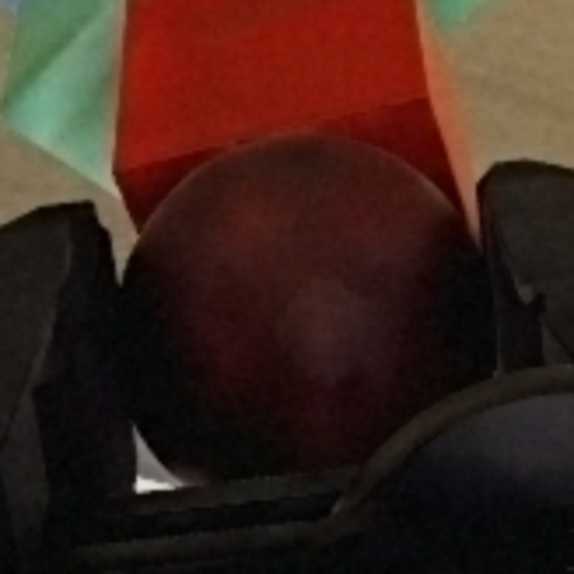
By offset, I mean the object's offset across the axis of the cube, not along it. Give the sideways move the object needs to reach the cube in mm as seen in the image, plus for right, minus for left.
+0.6 mm

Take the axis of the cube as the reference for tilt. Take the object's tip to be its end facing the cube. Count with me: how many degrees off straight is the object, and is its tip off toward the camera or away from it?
4 degrees, away from the camera.

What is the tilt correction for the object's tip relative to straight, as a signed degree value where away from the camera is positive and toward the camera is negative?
-4°

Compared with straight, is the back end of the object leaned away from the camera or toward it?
Toward the camera
